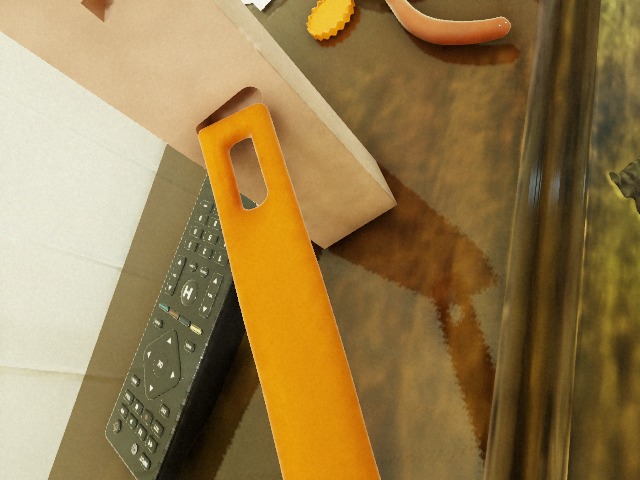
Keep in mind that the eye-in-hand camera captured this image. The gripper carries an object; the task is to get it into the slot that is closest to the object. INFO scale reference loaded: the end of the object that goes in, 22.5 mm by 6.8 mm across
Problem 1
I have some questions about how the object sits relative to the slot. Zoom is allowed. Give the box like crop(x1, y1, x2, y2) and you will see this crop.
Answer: crop(20, 50, 410, 440)
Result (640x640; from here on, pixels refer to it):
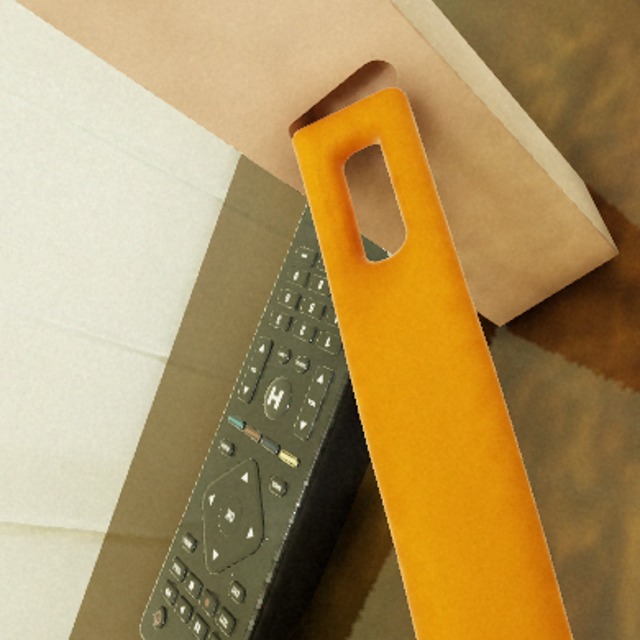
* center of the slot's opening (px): [344, 106]
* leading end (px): [347, 112]
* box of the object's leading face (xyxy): [291, 81, 403, 143]
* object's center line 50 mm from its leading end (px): [419, 364]
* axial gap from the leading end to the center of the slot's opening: 2.6 mm
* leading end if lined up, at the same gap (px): [346, 115]
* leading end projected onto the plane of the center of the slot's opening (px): [345, 103]
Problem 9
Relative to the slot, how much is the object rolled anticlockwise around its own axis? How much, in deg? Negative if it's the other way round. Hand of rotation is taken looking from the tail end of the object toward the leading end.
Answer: -12.4
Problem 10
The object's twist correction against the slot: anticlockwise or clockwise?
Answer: The twist correction is anticlockwise.
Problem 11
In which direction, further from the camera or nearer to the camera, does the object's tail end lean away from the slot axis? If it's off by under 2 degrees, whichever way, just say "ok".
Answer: further
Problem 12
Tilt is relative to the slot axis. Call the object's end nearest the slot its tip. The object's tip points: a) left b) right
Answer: a
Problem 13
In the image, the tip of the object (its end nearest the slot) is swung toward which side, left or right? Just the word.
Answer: left
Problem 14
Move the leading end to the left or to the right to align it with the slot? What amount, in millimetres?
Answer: left, 0.3 mm
